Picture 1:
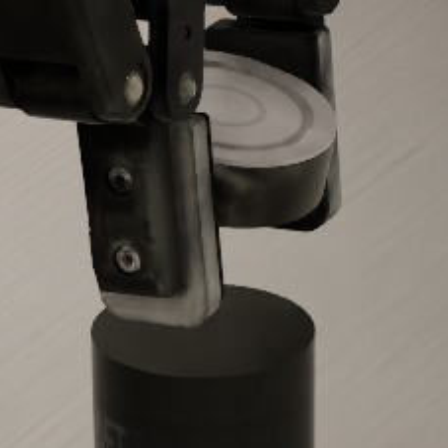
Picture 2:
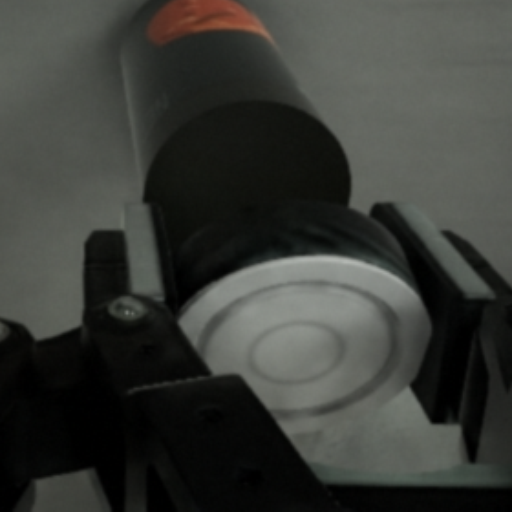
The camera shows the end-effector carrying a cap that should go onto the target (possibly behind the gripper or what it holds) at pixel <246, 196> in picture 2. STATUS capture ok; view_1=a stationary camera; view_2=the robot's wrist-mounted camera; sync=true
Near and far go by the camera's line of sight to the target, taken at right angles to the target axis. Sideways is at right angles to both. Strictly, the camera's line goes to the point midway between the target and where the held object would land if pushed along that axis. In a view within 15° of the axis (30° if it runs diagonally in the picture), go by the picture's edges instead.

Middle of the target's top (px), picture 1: [202, 329]
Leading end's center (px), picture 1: [210, 169]
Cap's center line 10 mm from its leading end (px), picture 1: [220, 119]
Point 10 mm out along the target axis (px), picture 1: [202, 277]
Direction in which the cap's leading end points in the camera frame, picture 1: [-0.15, 0.84, 0.53]
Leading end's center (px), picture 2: [281, 293]
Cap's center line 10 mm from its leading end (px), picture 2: [292, 340]
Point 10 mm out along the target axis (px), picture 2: [256, 221]
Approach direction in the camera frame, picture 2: [0.02, -0.43, 0.90]
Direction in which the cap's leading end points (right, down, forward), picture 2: [0.02, -0.61, 0.79]
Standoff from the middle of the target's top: 31.0 mm
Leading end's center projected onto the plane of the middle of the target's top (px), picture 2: [247, 204]
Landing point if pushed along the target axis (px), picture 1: [211, 330]
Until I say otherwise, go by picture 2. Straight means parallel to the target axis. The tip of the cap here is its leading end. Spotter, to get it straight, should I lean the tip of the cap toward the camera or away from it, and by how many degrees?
Away from the camera, 11°
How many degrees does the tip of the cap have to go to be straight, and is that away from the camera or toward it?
11°, away from the camera
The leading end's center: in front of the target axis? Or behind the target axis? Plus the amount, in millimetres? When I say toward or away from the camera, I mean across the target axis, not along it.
Behind, 1.6 mm
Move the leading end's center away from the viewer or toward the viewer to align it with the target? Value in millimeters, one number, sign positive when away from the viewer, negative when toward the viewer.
-1.6
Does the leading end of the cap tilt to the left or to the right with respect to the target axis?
Right
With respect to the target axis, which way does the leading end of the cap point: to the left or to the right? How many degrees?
Right, 5 deg
